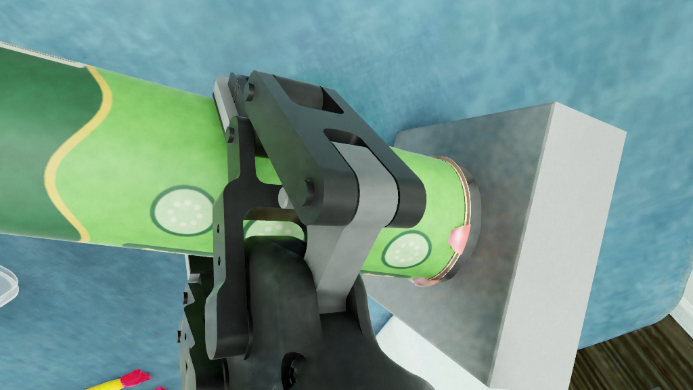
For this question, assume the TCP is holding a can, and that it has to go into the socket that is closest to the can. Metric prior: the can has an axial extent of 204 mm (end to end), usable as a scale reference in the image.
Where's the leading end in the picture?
(425, 221)
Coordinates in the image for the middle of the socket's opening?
(439, 224)
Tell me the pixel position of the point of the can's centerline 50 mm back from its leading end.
(340, 205)
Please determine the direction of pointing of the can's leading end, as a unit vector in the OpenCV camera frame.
[0.90, 0.18, 0.40]
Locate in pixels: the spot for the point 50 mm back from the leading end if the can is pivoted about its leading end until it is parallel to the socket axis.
(339, 199)
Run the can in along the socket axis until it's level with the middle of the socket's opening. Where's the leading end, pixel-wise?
(458, 229)
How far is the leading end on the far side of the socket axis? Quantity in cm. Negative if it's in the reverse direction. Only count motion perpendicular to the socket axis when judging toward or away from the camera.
-1.87
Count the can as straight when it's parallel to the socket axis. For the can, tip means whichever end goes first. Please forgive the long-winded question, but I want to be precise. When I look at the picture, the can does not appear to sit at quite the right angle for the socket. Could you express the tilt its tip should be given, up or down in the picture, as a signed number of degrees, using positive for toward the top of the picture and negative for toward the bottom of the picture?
-3°
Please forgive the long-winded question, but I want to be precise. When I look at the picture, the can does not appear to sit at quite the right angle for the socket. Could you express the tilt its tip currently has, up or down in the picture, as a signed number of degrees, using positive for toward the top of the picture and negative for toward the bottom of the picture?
+3°
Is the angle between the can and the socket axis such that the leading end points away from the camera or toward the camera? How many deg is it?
Away, 3 degrees
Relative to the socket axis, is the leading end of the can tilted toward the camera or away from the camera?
Away
